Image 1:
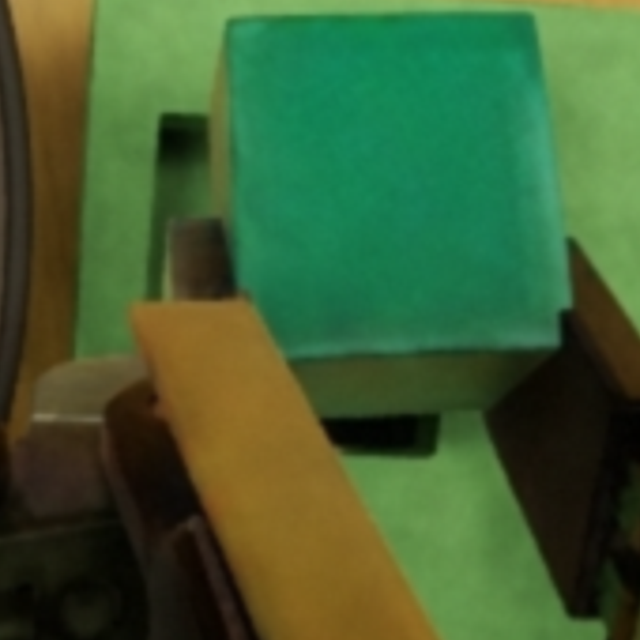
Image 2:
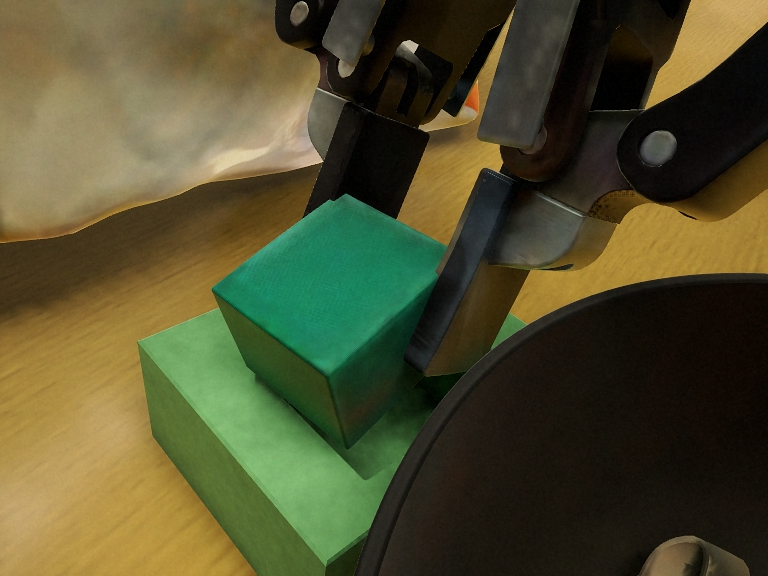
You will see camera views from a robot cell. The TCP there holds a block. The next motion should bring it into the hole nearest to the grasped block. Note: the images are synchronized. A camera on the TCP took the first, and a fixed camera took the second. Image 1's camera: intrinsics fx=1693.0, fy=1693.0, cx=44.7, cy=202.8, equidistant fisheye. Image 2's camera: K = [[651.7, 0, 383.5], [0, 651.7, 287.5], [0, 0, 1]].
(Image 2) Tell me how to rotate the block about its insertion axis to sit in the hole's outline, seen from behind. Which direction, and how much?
Clockwise, 5 degrees

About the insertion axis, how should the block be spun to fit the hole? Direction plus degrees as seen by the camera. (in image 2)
CW 5°

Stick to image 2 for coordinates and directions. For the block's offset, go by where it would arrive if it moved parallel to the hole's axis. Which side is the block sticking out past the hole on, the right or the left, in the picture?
left

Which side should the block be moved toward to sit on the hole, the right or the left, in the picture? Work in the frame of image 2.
right

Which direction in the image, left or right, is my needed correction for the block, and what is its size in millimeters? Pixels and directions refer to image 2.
Right, 6.0 mm

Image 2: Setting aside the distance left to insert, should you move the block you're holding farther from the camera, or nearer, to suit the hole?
Nearer

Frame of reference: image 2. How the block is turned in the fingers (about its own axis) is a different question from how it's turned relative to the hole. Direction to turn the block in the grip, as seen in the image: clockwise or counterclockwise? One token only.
clockwise

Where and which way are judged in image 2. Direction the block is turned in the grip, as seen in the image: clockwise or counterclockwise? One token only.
counterclockwise

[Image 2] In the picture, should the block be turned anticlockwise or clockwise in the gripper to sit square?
clockwise

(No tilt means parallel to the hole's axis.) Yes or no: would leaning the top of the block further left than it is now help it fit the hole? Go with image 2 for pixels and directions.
no

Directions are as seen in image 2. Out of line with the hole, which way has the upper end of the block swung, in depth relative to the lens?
Toward the lens
